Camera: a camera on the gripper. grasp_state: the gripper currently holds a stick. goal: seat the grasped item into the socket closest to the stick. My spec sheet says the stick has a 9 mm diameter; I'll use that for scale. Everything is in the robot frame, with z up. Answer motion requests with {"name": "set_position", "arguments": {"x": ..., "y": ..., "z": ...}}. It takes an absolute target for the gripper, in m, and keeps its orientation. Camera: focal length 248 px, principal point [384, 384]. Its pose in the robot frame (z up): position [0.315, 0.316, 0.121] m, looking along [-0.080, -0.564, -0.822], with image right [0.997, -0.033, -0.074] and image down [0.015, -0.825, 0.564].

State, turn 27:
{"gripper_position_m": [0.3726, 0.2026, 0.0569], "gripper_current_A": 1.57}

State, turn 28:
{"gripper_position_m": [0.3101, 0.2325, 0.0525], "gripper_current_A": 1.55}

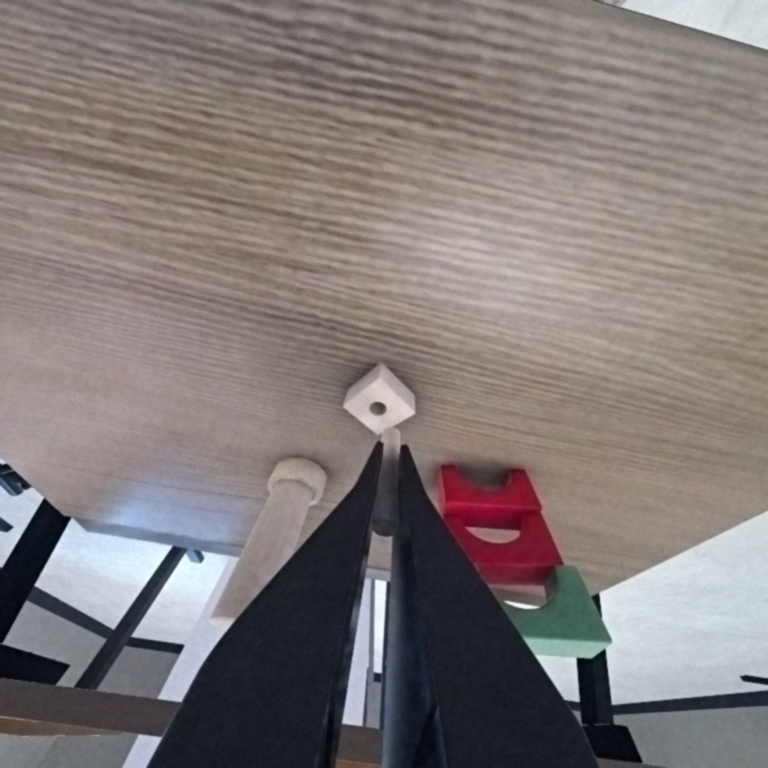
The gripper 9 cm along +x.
{"name": "set_position", "arguments": {"x": 0.4001, "y": 0.2325, "z": 0.0525}}
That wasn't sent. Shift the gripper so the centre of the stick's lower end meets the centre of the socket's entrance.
{"name": "set_position", "arguments": {"x": 0.3019, "y": 0.2347, "z": 0.0364}}
